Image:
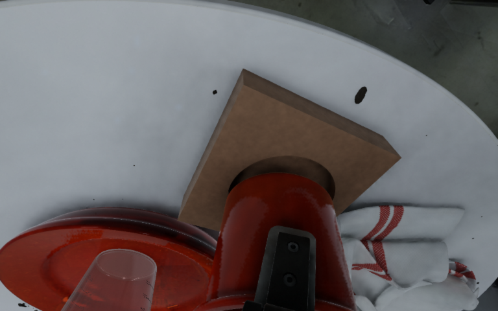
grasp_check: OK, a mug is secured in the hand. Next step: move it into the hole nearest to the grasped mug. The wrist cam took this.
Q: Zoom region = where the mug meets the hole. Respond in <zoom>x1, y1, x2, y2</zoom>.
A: <zoom>170, 80, 370, 280</zoom>
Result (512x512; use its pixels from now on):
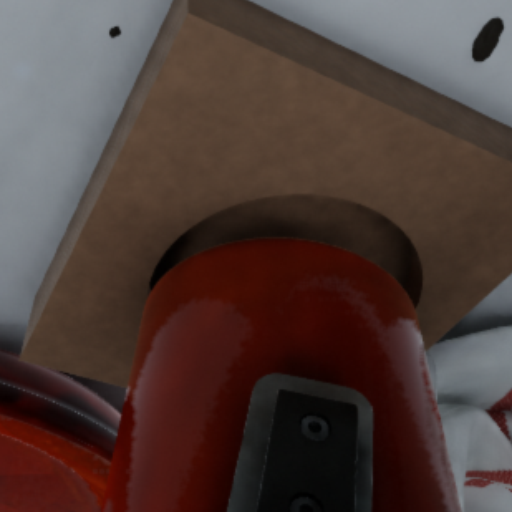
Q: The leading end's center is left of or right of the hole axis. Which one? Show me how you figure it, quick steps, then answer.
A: Leading end at [276, 324], hole at [284, 302]
Gap along the axis ≈ 7.2 mm
Pushed straight in, it lands at [273, 306]
Its miss has a component of 11.1 px left
Scale that way ≈ 3.27 px/mm
Offset = 11.1 / 3.27 = 3.4 mm
Answer: left
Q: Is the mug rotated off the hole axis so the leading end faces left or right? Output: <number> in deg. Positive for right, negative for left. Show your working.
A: Leading end at [276, 324]
10 mm back along its center line: [276, 352]
If it were straight, that would be at [280, 351]
The difference has a component of 4.4 px left
At about 3.5 px/mm, that's 4.4 / 3.5 = 1.3 mm
Its rear end leans asin(1.3 / 10) = 7° that way, so its leading end points right
Answer: 7
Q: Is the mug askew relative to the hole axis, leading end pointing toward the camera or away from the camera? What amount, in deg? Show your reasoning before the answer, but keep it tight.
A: If it were straight, the mug would be seen about 50° from end-on
It's seen about 53° from end-on
Its rear end leans 53 - 50 = 3° away from the camera, so its leading end points toward the camera
Answer: toward, 3°
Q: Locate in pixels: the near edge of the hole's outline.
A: [267, 196]
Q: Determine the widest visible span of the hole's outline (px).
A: 277 px
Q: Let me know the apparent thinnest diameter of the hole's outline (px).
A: 187 px
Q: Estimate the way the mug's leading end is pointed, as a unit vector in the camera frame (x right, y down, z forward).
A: [0.09, -0.66, 0.75]
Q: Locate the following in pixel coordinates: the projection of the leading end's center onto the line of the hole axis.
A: [287, 320]
